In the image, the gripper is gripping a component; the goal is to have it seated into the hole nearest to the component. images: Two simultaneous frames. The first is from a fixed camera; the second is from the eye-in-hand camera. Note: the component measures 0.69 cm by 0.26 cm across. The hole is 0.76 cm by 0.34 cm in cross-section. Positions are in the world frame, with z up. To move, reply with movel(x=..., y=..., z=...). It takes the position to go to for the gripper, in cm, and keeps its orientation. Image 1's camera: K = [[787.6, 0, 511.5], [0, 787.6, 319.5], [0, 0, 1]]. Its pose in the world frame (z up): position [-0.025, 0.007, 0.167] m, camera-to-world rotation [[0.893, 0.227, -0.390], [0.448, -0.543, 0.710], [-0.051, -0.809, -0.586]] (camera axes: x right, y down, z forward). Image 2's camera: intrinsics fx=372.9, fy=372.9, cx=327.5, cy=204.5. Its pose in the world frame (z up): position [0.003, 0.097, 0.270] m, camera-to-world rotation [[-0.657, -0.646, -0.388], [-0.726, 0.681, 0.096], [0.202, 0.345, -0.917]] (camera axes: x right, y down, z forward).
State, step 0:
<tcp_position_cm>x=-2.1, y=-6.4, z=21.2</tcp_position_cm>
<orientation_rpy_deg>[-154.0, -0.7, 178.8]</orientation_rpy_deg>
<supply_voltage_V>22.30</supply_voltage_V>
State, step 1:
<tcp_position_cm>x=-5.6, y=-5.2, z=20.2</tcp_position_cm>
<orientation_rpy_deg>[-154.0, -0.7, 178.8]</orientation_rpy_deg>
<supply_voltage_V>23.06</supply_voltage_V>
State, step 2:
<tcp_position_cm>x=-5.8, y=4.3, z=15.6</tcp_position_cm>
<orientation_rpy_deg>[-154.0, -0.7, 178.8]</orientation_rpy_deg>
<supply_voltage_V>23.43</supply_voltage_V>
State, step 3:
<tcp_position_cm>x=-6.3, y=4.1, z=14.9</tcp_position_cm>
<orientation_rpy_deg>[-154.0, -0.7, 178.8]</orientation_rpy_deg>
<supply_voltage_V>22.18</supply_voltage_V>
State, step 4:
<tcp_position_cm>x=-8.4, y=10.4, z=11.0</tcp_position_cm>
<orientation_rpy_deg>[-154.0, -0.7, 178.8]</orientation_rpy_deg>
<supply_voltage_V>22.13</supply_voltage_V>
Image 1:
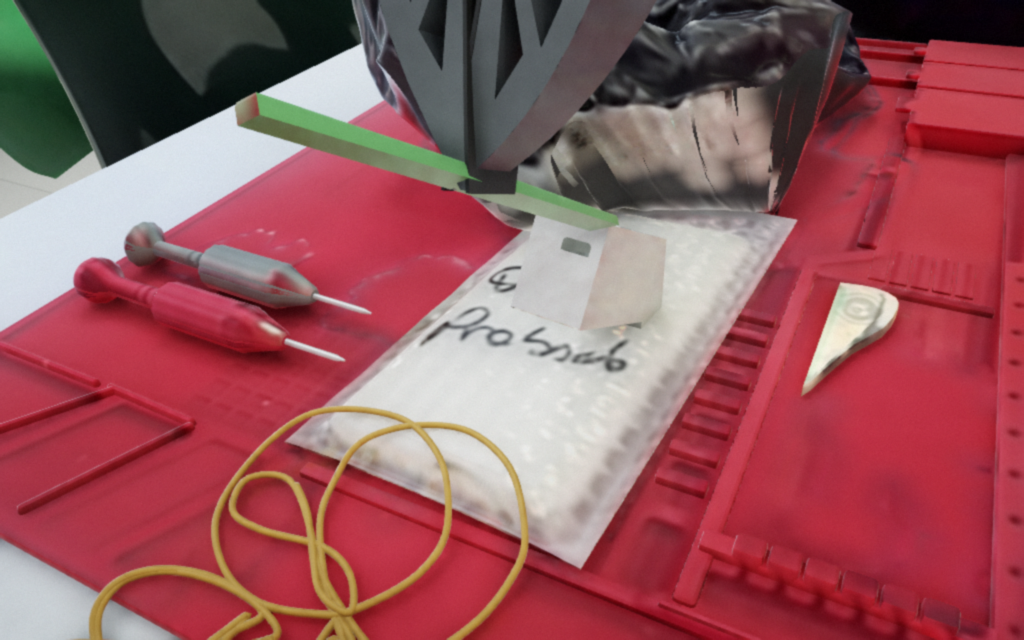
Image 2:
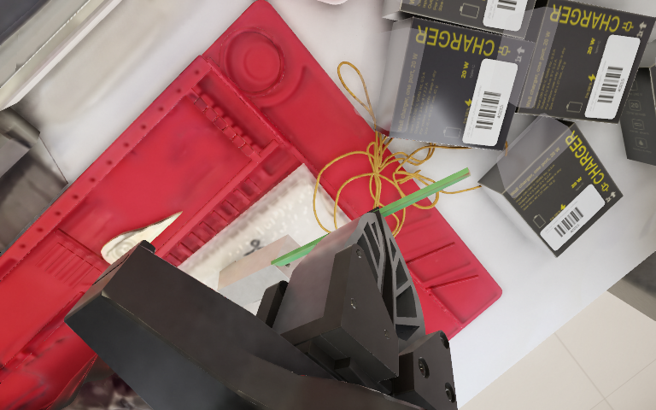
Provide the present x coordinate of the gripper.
-8.4
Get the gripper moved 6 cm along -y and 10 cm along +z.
movel(x=-8.4, y=4.4, z=21.0)
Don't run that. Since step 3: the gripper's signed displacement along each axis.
x=-2.1, y=6.3, z=-3.9
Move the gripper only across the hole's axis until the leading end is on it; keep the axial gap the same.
movel(x=-9.1, y=10.0, z=10.4)
